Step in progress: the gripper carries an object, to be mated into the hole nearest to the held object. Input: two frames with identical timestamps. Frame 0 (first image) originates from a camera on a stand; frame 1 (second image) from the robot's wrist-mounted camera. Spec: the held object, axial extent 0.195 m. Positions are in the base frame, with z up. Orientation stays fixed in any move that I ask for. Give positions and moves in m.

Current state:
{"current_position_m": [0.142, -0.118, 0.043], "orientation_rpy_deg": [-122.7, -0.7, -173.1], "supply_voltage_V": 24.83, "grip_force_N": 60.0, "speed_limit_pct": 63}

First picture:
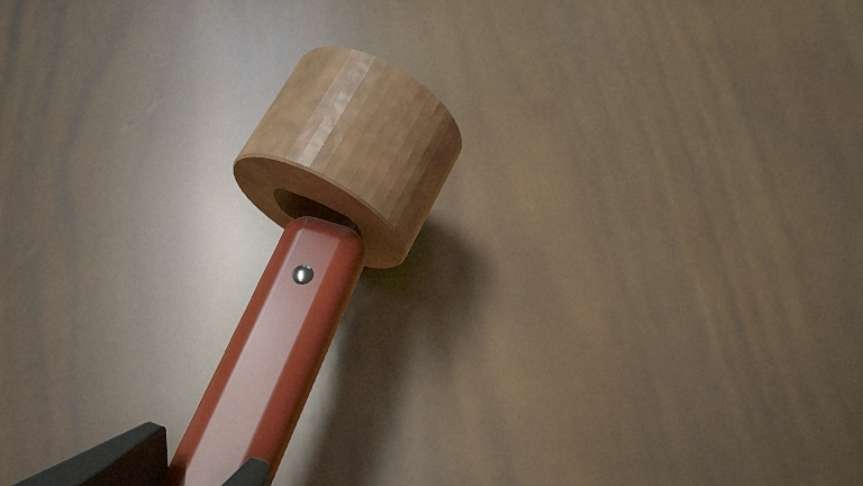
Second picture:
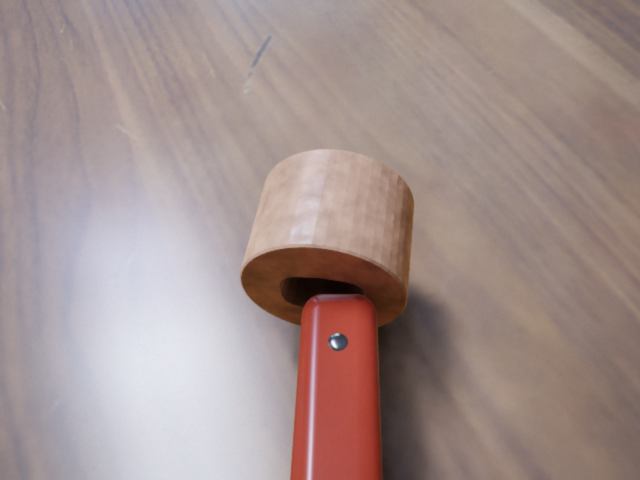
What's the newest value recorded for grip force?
60.0 N
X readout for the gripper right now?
0.142 m
